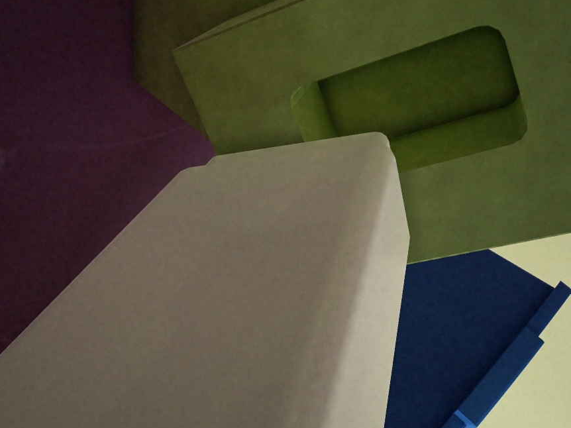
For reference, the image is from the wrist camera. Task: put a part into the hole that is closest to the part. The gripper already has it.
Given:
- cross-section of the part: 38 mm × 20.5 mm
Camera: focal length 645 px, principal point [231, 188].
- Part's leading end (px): [301, 185]
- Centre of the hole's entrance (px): [402, 114]
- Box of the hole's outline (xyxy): [284, 18, 532, 192]
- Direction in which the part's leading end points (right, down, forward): [0.30, -0.40, 0.86]
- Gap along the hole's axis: 12.3 mm
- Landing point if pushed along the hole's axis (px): [315, 161]
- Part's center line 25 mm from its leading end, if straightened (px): [263, 251]

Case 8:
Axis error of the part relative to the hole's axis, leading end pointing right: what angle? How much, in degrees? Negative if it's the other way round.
-1

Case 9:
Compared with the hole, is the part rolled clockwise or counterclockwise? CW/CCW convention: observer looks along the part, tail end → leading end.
Clockwise

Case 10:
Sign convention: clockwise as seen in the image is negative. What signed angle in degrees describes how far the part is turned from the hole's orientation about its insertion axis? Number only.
-8

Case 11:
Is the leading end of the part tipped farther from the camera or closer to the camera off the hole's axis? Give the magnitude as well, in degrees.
1° farther

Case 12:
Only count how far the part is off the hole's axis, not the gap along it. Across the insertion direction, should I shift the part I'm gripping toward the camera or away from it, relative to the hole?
I should shift it toward the camera.
